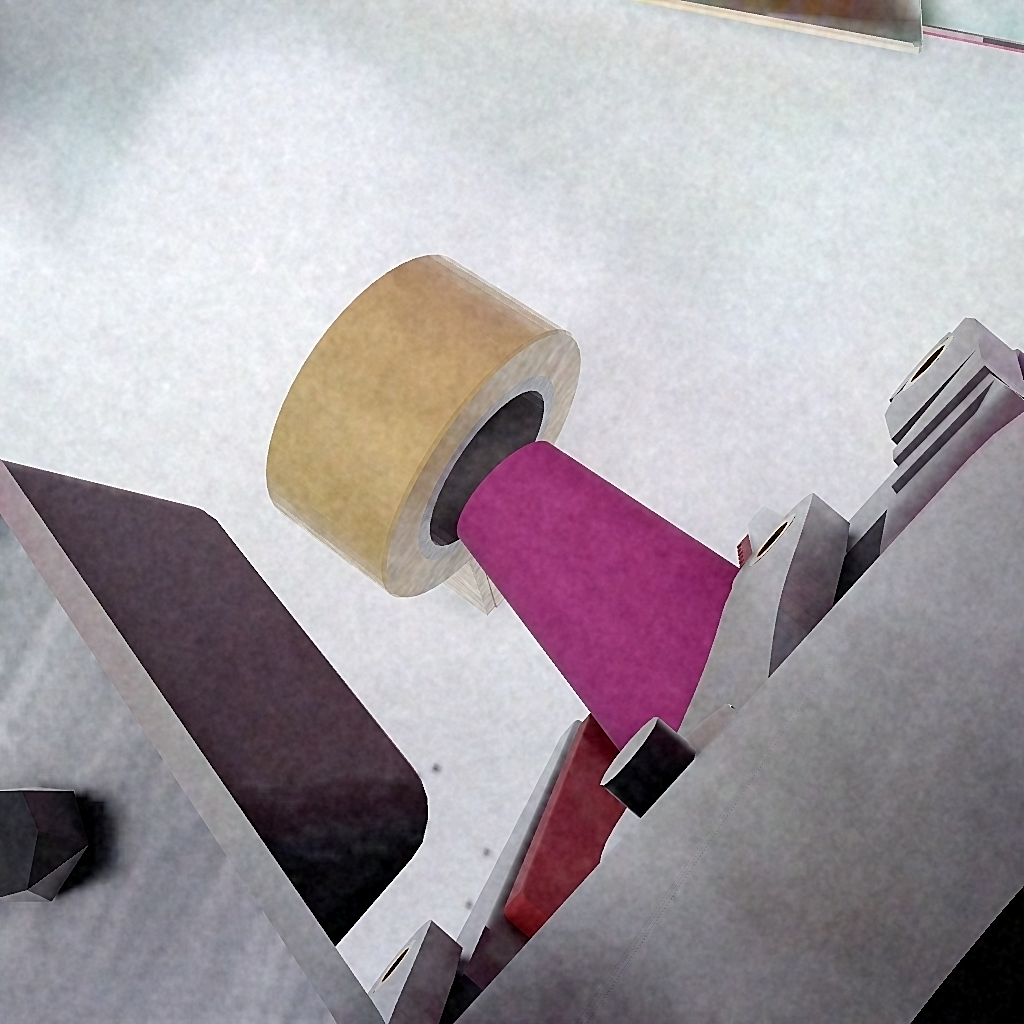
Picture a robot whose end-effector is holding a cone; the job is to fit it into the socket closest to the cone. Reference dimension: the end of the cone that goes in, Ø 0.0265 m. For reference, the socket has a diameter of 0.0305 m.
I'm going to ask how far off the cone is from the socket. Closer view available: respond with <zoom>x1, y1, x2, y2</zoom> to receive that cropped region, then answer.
<zoom>380, 400, 860, 880</zoom>
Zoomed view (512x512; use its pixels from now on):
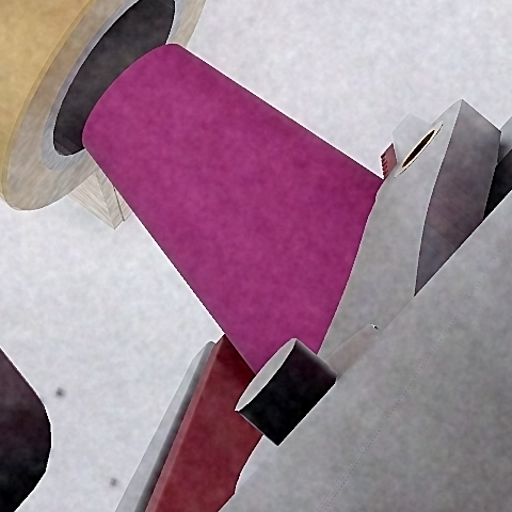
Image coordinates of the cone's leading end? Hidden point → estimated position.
(133, 97)
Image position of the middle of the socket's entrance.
(115, 74)
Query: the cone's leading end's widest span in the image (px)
142
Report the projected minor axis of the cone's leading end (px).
50
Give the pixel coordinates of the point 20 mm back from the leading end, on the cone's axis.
(226, 183)
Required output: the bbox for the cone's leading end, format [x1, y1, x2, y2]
[81, 42, 184, 152]
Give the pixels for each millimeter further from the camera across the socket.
2.0
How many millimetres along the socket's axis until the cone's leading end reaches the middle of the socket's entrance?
5.1 mm
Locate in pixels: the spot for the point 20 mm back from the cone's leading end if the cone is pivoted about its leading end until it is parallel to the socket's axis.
(239, 170)
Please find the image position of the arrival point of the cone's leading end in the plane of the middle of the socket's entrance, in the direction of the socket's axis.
(107, 79)
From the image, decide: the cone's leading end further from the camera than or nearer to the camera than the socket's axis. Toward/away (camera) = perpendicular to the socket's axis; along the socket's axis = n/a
Nearer
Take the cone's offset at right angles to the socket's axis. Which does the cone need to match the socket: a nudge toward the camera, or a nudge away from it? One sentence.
It needs a nudge away from the camera.
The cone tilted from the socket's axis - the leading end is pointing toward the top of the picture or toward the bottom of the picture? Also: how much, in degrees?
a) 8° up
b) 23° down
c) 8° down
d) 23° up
a
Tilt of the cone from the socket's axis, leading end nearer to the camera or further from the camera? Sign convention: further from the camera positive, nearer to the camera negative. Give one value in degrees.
4
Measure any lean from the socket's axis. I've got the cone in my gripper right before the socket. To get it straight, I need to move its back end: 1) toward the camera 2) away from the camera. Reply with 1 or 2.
2
